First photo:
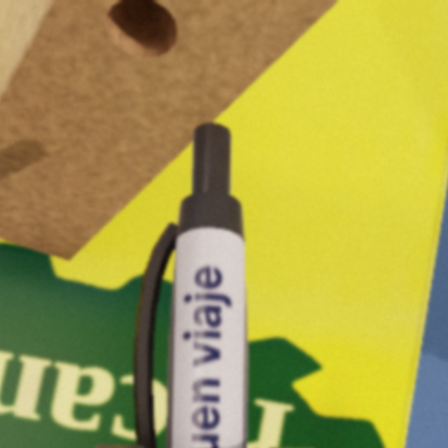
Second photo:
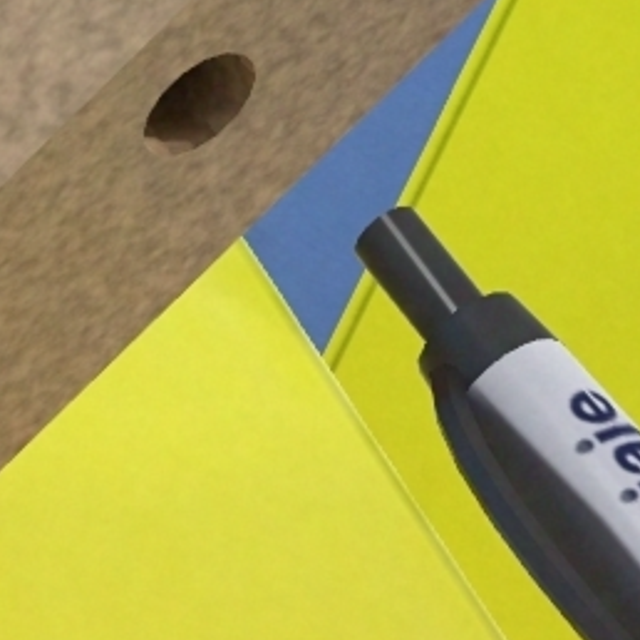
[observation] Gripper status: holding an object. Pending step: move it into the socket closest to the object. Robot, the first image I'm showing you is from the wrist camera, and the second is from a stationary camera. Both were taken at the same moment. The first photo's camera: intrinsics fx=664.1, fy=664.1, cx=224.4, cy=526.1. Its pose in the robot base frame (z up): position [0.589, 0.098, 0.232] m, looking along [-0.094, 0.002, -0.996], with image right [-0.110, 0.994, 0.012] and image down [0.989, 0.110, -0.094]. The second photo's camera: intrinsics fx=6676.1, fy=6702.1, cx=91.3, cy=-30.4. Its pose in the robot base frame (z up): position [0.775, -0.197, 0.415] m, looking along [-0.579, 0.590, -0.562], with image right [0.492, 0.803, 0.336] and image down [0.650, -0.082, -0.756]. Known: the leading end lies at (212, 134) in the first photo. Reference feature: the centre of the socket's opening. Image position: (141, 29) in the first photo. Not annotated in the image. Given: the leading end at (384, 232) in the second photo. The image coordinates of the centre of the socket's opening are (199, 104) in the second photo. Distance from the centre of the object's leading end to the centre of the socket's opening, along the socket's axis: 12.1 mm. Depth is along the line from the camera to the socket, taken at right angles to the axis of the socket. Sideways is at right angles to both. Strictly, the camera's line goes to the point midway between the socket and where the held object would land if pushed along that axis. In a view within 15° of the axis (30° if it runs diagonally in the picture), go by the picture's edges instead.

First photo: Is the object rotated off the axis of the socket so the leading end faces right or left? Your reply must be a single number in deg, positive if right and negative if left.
-0.6
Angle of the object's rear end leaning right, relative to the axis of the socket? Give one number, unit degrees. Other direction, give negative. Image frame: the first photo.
0.6
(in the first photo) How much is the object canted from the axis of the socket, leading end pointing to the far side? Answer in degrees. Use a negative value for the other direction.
-3.1
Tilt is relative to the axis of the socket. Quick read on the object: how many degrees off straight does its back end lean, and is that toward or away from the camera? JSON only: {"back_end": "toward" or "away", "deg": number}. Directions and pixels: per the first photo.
{"back_end": "away", "deg": 3.1}
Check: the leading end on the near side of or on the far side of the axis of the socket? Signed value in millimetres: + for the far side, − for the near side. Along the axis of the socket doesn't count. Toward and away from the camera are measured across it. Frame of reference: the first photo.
2.4
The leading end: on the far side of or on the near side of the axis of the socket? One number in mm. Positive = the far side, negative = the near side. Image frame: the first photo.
2.4
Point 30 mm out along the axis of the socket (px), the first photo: (133, 248)
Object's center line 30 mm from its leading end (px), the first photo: (208, 355)
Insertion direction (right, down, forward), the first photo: [0.02, -1.00, 0.09]
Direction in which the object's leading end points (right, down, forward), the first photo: [0.02, -1.00, 0.04]
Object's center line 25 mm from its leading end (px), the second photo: (595, 492)
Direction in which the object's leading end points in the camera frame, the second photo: [-0.55, -0.68, 0.49]
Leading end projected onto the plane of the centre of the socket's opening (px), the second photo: (284, 118)
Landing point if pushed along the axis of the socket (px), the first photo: (214, 51)
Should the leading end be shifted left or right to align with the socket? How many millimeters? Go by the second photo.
Left, 3.8 mm
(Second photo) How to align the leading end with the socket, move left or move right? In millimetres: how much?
Left, 3.8 mm
